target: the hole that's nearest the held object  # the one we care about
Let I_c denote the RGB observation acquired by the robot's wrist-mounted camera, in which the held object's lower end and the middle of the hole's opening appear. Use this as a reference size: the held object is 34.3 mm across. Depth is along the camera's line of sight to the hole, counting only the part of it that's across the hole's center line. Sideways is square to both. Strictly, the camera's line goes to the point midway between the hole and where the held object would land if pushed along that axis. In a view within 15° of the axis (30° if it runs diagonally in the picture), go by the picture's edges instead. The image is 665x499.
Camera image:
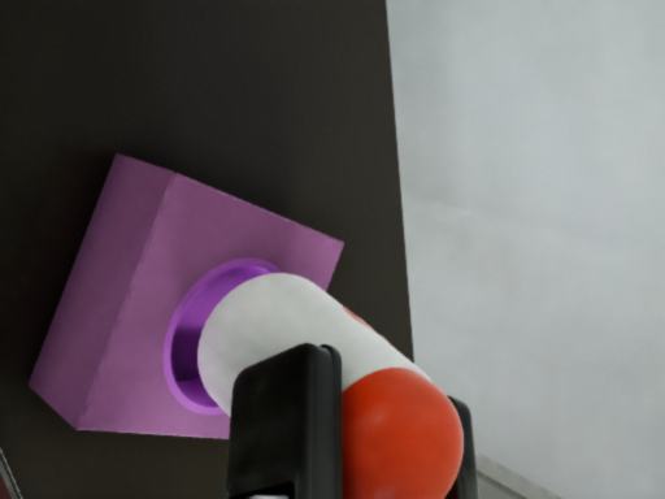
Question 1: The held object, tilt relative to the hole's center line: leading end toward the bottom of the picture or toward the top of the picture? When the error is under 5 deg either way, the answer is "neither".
up
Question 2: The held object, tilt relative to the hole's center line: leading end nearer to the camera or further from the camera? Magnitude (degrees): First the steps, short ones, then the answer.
If it were straight, the held object would be seen about 46° from end-on
It's seen about 36° from end-on
Its rear end leans 46 - 36 = 10° nearer to the camera, so its leading end points further from the camera
Answer: further, 10 deg
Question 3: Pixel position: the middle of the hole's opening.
(235, 337)
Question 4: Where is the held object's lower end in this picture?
(265, 341)
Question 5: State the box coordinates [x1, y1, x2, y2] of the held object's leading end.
[195, 271, 329, 408]
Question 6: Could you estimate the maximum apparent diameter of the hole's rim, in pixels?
151 px
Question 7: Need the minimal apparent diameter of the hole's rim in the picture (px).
108 px
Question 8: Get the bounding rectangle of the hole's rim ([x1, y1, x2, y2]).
[171, 265, 290, 407]
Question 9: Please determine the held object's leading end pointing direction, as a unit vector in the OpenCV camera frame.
[-0.51, -0.28, 0.81]
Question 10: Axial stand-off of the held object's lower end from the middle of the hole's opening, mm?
9.0 mm
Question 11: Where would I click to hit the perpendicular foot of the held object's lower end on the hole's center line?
(259, 350)
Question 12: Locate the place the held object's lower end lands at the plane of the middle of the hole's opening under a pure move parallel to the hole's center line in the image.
(241, 328)
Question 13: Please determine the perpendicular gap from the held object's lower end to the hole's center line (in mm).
2.6 mm
